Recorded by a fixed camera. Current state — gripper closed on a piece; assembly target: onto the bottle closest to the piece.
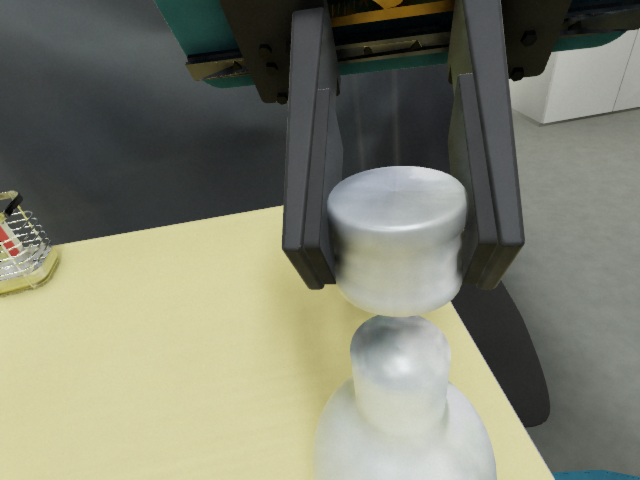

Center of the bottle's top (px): (399, 348)
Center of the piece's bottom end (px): (396, 277)
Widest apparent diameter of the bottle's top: 102 px
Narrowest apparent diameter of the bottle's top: 80 px
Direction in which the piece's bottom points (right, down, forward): [0.13, 0.84, 0.53]
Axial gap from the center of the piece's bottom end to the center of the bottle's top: 2.6 cm
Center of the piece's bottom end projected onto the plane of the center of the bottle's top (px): (397, 347)
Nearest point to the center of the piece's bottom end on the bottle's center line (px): (398, 277)
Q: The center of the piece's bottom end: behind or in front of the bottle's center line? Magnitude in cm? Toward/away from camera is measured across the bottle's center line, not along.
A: 0.0 cm
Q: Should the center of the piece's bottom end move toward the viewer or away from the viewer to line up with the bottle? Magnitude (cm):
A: 0.0 cm
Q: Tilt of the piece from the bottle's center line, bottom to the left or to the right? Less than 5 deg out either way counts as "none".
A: none
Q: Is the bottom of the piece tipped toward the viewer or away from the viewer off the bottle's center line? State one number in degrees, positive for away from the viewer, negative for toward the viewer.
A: -4
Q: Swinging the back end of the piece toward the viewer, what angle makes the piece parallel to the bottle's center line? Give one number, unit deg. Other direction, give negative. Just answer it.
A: 4
